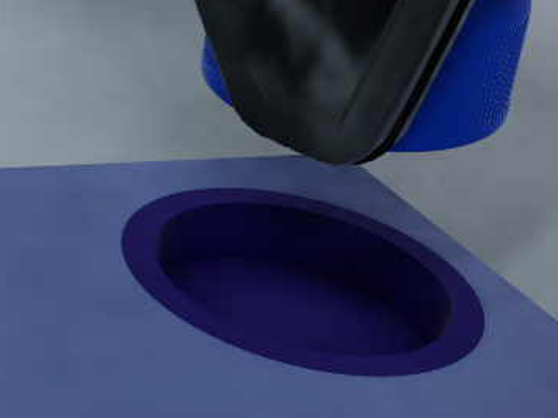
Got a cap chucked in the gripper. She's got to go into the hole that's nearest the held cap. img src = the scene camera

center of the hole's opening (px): (304, 273)
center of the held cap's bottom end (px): (353, 84)
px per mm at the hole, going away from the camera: 4.0
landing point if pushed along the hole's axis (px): (297, 283)
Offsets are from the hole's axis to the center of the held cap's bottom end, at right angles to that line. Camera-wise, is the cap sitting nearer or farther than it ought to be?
nearer
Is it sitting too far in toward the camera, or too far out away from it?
Too far in toward the camera
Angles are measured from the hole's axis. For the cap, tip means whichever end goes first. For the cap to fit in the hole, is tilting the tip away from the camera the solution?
No
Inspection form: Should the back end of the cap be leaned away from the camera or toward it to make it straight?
The back end should be leaned 2.9° away from the camera.
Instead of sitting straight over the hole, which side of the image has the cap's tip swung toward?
Right
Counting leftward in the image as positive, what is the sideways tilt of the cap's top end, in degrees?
4.9°
